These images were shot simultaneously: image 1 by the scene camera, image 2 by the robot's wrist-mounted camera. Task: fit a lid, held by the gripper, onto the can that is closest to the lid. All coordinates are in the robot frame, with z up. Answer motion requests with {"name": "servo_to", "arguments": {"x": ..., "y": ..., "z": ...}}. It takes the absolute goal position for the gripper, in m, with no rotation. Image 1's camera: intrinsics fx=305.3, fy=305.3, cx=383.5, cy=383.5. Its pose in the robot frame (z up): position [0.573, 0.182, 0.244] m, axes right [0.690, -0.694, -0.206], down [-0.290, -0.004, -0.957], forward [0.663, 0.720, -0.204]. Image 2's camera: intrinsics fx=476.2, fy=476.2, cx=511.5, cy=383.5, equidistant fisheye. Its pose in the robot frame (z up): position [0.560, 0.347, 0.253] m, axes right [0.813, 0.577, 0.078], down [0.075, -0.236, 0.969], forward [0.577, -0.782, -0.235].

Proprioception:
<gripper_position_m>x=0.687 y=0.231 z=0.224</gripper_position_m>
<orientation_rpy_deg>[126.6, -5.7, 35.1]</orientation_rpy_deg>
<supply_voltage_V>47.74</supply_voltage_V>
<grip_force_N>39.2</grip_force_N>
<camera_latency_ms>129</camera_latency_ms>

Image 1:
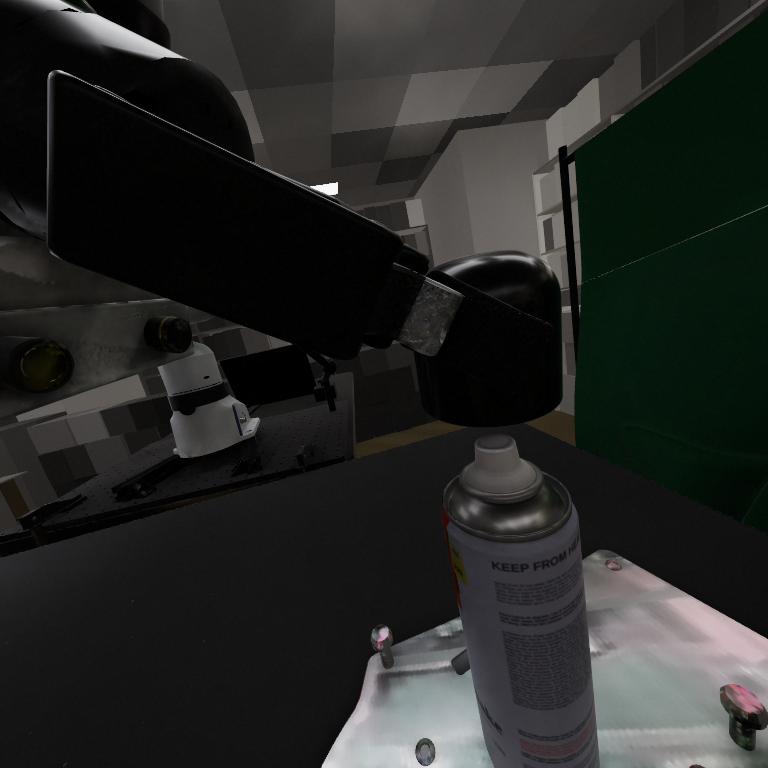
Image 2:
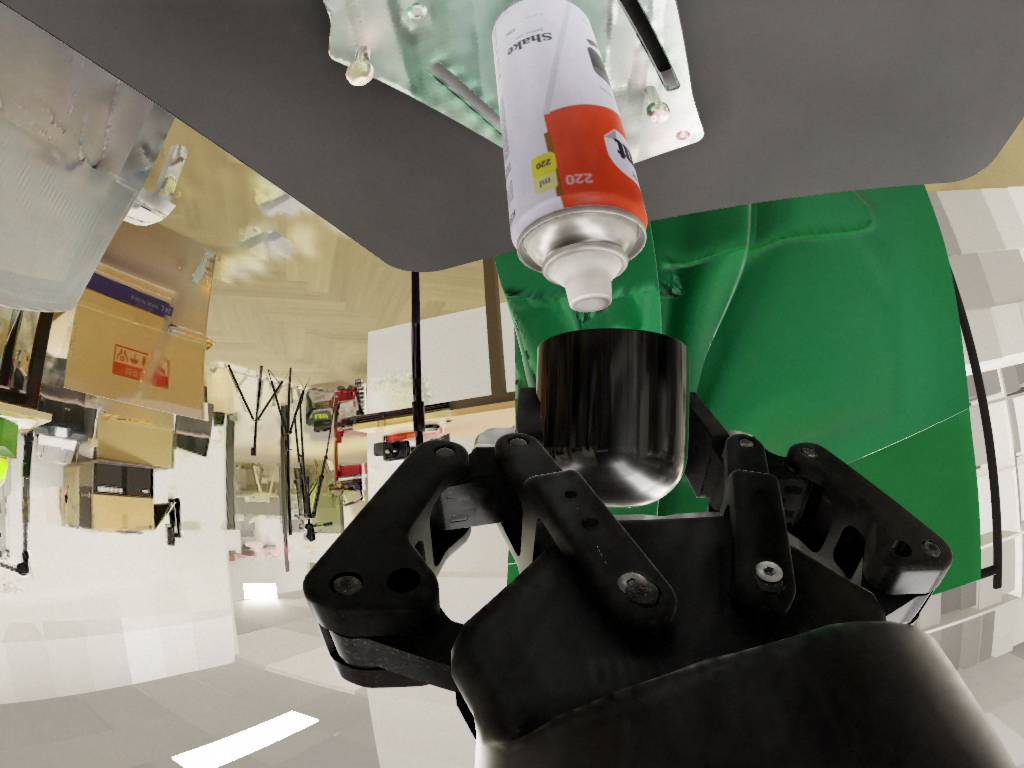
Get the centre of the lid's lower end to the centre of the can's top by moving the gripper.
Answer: {"name": "servo_to", "arguments": {"x": 0.682, "y": 0.228, "z": 0.206}}
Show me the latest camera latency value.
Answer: 129 ms
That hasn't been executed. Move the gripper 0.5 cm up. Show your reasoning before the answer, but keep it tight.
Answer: Now at x=0.687 y=0.231 z=0.224
Move by x=0.000 y=0.000 z=0.005
x: 0.687 + 0.000 = 0.687
y: 0.231 + 0.000 = 0.231
z: 0.224 + 0.005 = 0.229
So: {"name": "servo_to", "arguments": {"x": 0.687, "y": 0.231, "z": 0.229}}
